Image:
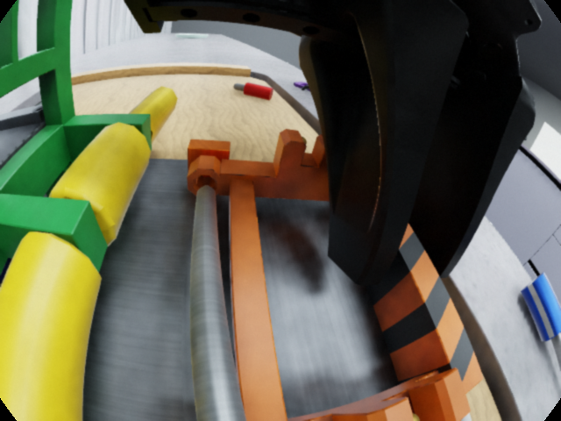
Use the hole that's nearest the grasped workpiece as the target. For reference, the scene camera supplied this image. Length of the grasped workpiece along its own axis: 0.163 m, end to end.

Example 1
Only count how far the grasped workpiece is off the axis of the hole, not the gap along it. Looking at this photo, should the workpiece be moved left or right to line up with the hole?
It should be moved left.
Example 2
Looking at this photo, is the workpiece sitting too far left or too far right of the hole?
It's sitting too far right.
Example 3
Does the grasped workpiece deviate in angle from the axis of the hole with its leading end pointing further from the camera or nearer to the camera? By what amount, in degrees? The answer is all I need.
15° further
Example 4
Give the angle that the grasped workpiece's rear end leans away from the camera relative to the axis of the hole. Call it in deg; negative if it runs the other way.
-15
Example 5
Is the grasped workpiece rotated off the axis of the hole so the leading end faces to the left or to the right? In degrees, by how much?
2° left
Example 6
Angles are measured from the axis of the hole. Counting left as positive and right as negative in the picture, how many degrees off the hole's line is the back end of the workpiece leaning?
-2°
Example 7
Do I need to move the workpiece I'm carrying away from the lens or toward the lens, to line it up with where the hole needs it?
I need to move it away from the lens.
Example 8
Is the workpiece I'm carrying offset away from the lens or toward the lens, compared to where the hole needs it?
It's offset toward the lens.
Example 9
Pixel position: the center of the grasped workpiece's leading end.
[206, 188]
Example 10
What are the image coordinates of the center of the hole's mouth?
[204, 184]
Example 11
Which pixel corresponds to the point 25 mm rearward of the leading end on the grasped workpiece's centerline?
[205, 231]
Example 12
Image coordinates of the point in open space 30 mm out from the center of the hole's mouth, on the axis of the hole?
[196, 254]
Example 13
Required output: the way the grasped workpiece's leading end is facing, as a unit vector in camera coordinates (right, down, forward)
[-0.26, -0.49, 0.83]
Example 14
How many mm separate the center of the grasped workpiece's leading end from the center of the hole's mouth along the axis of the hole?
4.8 mm
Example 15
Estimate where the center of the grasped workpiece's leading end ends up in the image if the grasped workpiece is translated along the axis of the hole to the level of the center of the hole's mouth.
[207, 179]
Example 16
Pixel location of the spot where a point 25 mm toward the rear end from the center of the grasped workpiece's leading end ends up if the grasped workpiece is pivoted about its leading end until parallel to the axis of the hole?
[200, 249]
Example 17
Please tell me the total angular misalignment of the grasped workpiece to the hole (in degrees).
15
